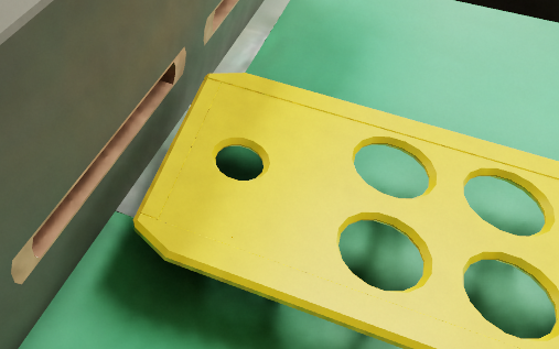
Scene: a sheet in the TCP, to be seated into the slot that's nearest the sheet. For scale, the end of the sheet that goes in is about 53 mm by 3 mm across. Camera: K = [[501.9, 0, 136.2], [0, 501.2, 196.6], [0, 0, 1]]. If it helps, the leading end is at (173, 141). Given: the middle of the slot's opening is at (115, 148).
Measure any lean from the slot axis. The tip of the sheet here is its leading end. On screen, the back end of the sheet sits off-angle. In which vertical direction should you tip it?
Down

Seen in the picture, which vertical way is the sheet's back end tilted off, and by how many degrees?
Up, 2°

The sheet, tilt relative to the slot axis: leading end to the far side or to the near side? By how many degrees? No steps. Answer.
near side, 7 degrees

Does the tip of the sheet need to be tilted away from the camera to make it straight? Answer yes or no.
yes

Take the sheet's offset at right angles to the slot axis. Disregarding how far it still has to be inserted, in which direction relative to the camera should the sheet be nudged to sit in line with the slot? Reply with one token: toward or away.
toward

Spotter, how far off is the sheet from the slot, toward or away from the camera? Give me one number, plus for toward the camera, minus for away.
-5 mm

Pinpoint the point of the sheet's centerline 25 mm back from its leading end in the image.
(294, 180)

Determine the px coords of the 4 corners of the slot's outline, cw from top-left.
(175, 59), (174, 82), (36, 262), (29, 241)

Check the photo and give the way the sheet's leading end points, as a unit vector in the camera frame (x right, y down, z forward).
[-0.93, -0.32, 0.20]

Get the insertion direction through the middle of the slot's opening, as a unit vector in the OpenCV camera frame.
[-0.88, -0.36, 0.31]

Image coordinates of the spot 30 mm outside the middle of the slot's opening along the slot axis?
(256, 201)

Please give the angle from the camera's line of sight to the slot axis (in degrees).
67 degrees

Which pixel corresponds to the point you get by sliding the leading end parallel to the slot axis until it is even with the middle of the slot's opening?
(131, 126)

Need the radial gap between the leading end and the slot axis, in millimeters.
7 mm
